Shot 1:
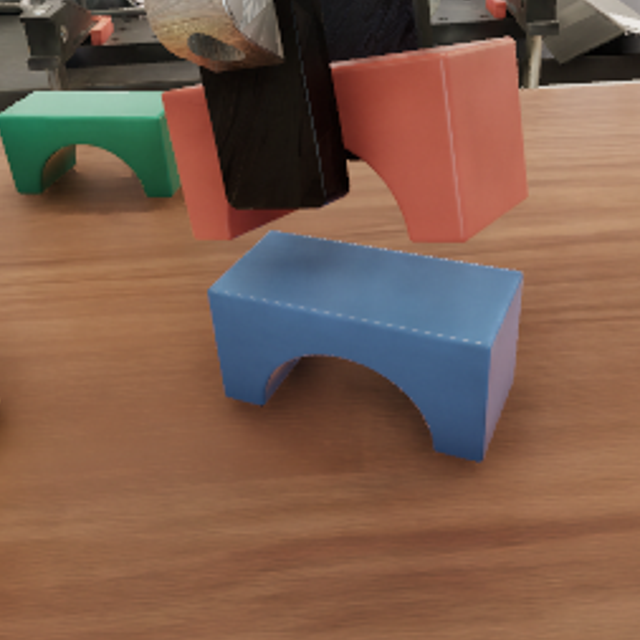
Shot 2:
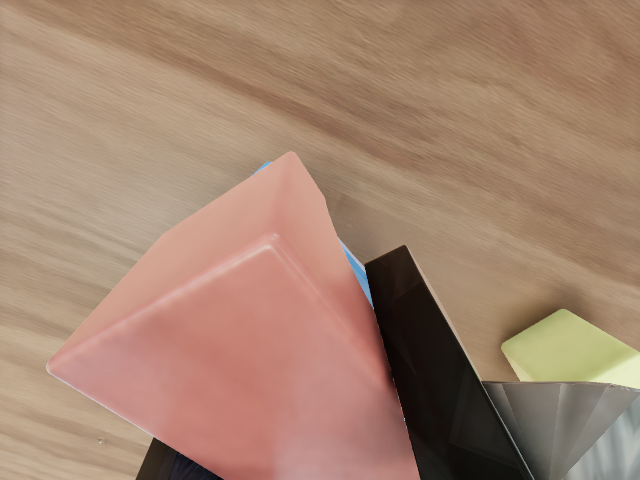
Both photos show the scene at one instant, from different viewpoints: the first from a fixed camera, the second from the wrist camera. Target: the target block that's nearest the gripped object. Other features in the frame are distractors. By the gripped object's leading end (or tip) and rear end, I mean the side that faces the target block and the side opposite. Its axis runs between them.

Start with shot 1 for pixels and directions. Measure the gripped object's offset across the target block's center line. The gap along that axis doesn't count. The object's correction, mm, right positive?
1.4 mm
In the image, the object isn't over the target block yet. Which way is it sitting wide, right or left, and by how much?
Left, 1.4 mm
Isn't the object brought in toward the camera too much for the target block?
Yes
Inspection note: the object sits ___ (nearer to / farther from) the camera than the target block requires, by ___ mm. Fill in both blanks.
Nearer to, 2.8 mm
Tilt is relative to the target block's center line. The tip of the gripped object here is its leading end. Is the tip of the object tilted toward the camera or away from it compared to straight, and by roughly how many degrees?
Toward the camera, 14°
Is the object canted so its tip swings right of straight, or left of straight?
Right
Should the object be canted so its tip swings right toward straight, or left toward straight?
Left
